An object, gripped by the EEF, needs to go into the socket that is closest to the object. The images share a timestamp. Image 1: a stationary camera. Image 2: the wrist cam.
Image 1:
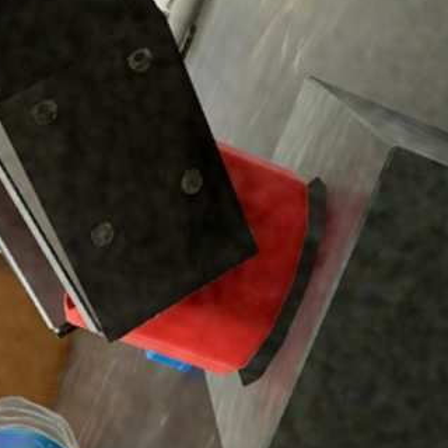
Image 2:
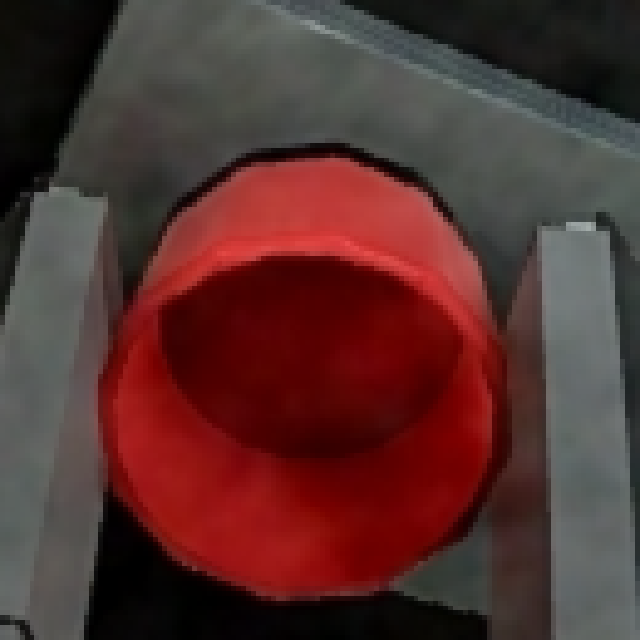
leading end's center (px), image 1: [263, 274]
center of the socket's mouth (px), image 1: [280, 280]
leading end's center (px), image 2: [313, 316]
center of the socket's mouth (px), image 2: [312, 306]
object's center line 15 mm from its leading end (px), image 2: [309, 369]
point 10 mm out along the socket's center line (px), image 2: [316, 340]
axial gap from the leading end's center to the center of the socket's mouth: 3 mm
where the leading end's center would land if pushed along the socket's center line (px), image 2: [312, 306]
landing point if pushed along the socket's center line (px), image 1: [280, 280]
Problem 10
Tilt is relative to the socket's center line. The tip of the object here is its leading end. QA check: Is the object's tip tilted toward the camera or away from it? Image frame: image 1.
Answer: The tip is tilted 4° away from the camera.
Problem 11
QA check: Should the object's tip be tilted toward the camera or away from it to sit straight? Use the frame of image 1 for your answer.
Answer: The tip should be tilted 4° toward the camera.
